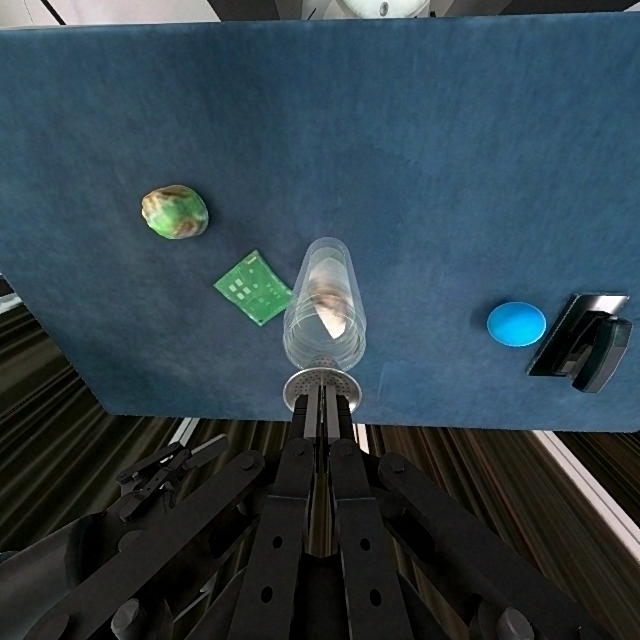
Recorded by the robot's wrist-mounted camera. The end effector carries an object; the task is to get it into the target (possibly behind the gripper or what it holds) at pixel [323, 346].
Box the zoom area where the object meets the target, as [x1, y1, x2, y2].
[250, 270, 400, 420]
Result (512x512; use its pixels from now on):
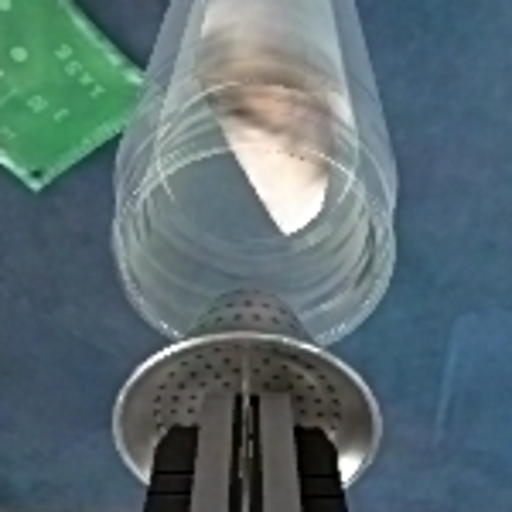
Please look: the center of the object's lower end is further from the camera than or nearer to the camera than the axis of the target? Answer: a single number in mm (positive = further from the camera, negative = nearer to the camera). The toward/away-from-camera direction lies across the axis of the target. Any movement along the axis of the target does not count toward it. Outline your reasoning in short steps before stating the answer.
Leading end at x=248, y=327, target at x=251, y=260
Gap along the axis ≈ 1.8 mm
Pushed straight in, it lands at x=248, y=321
Its miss has a component of 60.7 px further from the camera
Scale that way ≈ 3.89 px/mm
Offset = 60.7 / 3.89 = 15.6 mm
So: 15.6
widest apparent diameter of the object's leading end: 104 px
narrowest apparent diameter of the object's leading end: 78 px
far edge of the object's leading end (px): x=246, y=365
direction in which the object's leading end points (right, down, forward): [0.02, -0.51, 0.86]
